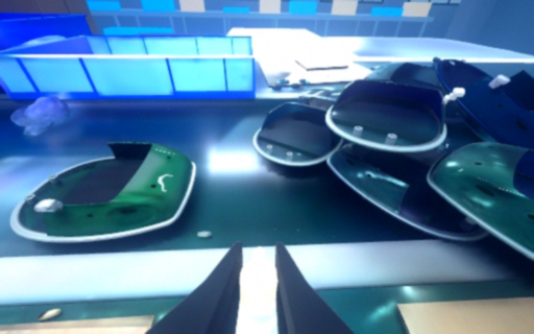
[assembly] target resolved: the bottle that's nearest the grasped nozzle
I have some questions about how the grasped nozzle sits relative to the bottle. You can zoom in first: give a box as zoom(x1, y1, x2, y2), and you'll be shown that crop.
zoom(190, 194, 330, 334)
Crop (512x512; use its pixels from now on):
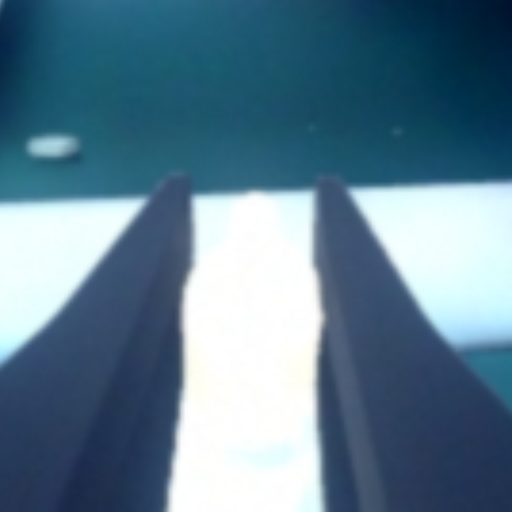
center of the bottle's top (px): [266, 426]
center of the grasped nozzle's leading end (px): [251, 373]
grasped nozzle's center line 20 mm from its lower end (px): [248, 288]
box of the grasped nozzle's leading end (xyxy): [184, 307, 318, 449]
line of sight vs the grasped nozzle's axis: 24.4°
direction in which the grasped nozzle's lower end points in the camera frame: [-0.01, 0.83, 0.57]
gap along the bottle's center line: 11.7 mm
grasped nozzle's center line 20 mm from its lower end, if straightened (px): [250, 298]

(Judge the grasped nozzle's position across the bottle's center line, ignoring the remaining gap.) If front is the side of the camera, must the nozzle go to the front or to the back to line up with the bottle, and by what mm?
To the front, 2.1 mm.

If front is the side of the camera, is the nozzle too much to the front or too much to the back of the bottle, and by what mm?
Too much to the back, 2.1 mm.

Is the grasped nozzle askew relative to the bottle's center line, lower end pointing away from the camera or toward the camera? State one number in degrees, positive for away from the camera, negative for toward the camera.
-3.3

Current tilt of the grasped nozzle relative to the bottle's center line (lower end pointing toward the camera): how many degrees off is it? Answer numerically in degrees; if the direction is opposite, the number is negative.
3.3
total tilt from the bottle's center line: 3.3°
